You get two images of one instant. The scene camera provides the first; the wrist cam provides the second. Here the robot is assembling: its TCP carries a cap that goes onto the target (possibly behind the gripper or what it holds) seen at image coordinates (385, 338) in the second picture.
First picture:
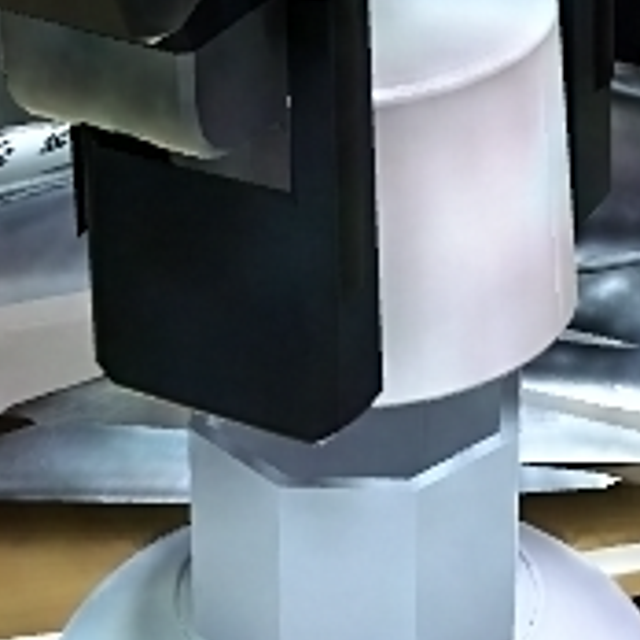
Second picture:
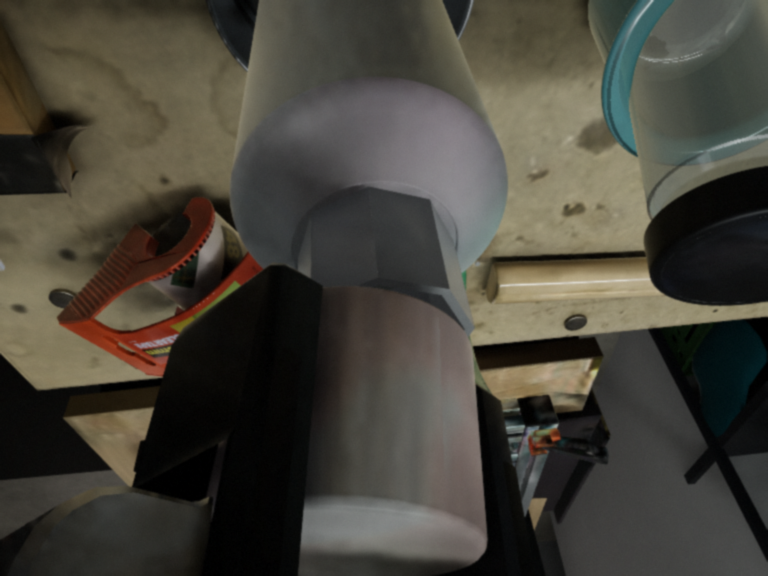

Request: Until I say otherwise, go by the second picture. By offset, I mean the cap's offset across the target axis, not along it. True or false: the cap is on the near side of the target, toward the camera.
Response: True
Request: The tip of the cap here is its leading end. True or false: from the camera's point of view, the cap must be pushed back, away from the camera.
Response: True
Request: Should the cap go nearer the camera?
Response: No
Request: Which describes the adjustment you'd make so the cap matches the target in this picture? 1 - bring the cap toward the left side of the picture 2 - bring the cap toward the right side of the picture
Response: 2
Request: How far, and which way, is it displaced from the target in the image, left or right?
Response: 4.4 mm left
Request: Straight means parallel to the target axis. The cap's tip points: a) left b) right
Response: b
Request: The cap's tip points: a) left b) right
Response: b
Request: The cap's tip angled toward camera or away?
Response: toward
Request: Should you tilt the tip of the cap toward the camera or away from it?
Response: away
